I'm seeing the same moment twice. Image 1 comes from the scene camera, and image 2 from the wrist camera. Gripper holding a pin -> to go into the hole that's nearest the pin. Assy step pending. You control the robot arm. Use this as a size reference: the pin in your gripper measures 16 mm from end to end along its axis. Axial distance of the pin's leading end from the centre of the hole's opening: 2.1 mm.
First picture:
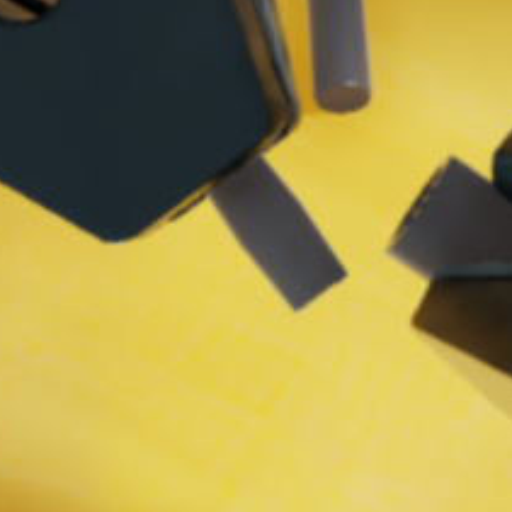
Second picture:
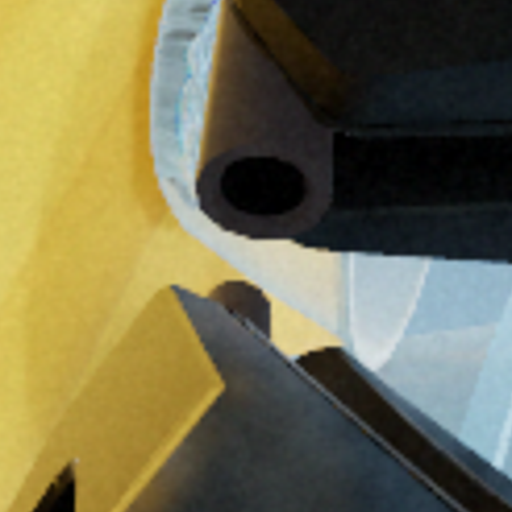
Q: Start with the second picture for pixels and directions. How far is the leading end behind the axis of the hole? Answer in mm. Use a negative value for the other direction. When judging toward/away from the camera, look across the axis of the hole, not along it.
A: +9
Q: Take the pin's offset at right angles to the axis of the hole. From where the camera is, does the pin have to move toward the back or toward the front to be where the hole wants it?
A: front
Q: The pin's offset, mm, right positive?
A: -1 mm
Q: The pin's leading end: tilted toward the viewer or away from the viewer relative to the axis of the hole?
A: away
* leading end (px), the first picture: (322, 294)
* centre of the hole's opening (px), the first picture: (417, 203)
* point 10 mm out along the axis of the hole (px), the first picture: (299, 123)
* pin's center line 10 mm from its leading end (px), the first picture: (236, 178)
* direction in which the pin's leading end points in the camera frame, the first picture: [0.60, 0.80, -0.05]
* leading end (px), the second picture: (236, 310)
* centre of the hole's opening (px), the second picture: (262, 193)
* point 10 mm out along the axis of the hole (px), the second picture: (251, 314)
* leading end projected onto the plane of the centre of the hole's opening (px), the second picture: (239, 287)
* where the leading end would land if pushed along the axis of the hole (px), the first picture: (347, 310)
